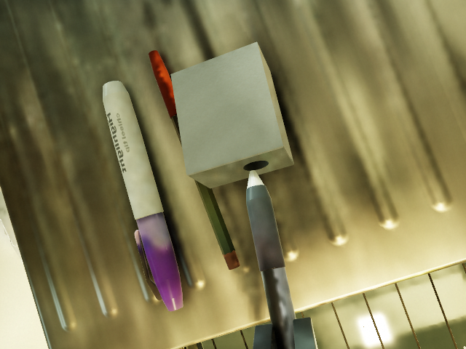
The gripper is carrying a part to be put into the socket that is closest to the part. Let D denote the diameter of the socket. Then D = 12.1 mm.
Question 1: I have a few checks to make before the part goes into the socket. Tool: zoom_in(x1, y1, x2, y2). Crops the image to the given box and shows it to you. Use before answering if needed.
zoom_in(170, 110, 320, 260)
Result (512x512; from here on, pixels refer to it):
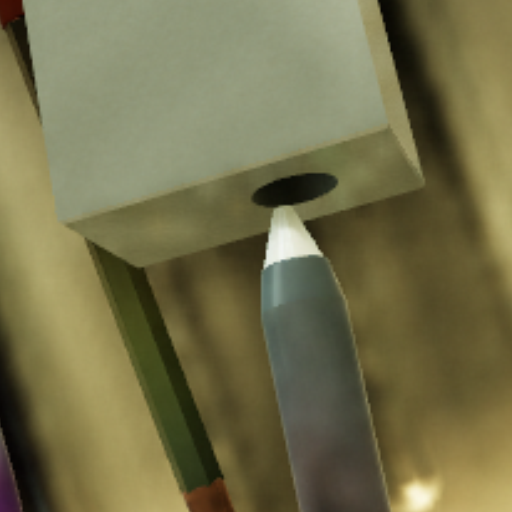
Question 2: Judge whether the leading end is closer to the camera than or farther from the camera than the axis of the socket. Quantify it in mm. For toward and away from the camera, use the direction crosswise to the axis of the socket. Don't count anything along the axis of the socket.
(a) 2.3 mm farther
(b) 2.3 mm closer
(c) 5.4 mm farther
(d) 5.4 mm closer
d
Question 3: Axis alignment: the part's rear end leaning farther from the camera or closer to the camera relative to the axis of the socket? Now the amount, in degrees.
Farther, 1 deg
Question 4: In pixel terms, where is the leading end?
[282, 207]
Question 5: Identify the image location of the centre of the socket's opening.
[294, 190]
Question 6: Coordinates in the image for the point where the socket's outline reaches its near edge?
[291, 175]
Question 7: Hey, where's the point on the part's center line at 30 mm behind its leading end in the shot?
[328, 430]
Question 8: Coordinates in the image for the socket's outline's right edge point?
[338, 180]
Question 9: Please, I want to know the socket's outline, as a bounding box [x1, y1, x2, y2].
[251, 173, 337, 206]
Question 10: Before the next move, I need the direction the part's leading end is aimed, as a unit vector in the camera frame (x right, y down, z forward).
[-0.18, -0.94, 0.30]
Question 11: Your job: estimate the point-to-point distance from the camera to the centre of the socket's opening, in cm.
17.6 cm
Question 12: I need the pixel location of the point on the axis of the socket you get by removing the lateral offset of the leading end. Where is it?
[300, 216]
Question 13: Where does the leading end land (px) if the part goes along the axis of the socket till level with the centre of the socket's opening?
[276, 180]
